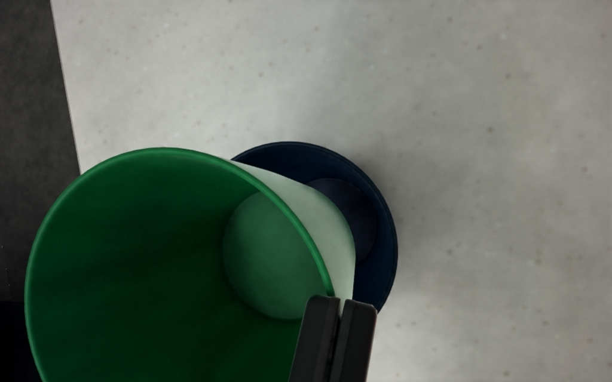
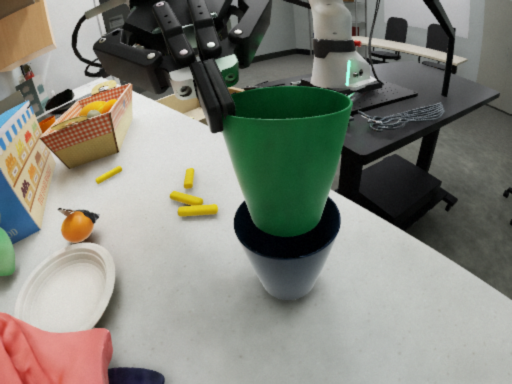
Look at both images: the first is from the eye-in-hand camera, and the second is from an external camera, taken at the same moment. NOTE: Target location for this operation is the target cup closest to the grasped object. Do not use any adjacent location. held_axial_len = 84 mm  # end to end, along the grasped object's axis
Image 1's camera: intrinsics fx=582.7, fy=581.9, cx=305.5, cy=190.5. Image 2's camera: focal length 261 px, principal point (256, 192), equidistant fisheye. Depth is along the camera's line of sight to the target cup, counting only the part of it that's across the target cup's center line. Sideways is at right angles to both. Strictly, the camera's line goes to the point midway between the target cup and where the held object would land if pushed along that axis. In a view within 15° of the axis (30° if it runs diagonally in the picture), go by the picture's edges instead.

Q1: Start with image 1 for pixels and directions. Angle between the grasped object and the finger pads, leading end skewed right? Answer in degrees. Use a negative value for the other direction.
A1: +7

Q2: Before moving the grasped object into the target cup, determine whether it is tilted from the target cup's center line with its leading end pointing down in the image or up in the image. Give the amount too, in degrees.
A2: Up, 1 degree

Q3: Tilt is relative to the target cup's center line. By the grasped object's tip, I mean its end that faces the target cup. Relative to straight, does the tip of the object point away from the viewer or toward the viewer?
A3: toward

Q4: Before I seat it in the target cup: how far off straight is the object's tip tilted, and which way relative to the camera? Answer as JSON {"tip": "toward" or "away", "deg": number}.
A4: {"tip": "toward", "deg": 5}
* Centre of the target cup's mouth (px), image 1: (287, 249)
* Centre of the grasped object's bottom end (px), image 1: (285, 252)
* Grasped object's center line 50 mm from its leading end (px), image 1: (229, 289)
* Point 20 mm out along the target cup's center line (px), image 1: (271, 258)
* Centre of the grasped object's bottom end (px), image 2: (286, 212)
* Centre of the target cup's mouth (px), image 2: (287, 216)
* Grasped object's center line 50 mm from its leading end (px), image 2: (284, 150)
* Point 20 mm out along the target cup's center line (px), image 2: (286, 195)
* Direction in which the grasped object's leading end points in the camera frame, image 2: [0.08, 0.83, 0.56]
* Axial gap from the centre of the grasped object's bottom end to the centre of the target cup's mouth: 3.1 mm
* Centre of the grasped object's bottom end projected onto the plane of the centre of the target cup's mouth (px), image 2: (286, 215)
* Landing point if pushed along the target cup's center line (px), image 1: (288, 251)
